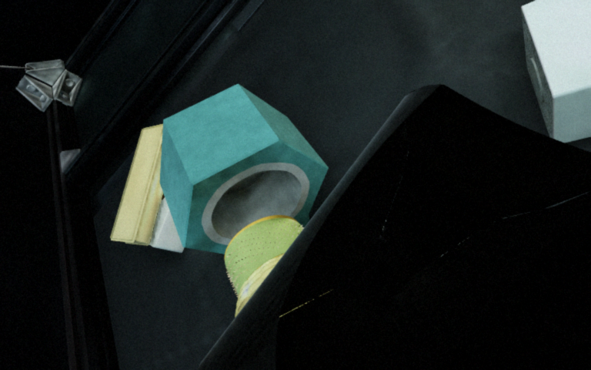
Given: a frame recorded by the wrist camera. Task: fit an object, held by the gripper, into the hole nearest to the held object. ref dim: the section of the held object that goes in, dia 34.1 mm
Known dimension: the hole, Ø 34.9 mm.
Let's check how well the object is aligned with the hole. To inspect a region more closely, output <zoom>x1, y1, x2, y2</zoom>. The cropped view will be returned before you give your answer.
<zoom>130, 70, 390, 330</zoom>
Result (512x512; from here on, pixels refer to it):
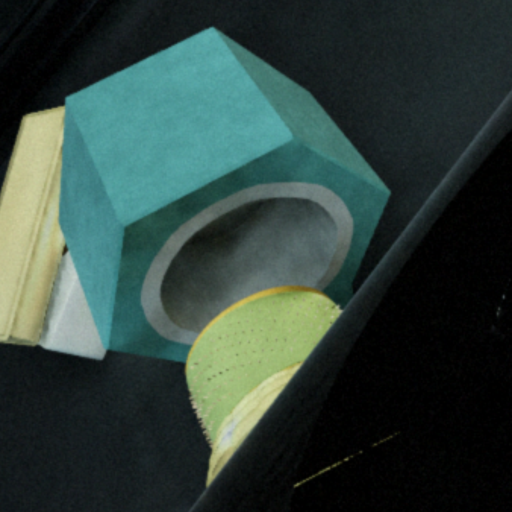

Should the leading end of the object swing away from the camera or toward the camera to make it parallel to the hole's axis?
Toward

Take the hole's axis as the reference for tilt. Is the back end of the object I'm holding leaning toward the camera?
Yes.

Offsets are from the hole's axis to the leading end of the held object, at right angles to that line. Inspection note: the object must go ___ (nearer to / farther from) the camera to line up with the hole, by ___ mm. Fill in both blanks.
Farther from, 11 mm

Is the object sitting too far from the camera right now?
No

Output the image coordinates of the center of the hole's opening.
(253,269)

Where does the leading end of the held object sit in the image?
(263,345)

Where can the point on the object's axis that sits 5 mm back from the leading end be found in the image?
(276,370)

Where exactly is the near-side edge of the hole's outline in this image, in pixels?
(223,212)

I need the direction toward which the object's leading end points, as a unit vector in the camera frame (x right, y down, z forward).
[-0.44, -0.61, 0.66]

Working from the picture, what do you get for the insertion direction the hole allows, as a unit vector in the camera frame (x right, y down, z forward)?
[-0.46, -0.66, 0.59]

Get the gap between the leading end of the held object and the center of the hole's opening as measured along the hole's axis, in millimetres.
22 mm

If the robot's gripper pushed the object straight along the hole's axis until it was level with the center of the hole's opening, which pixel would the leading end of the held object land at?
(211,247)
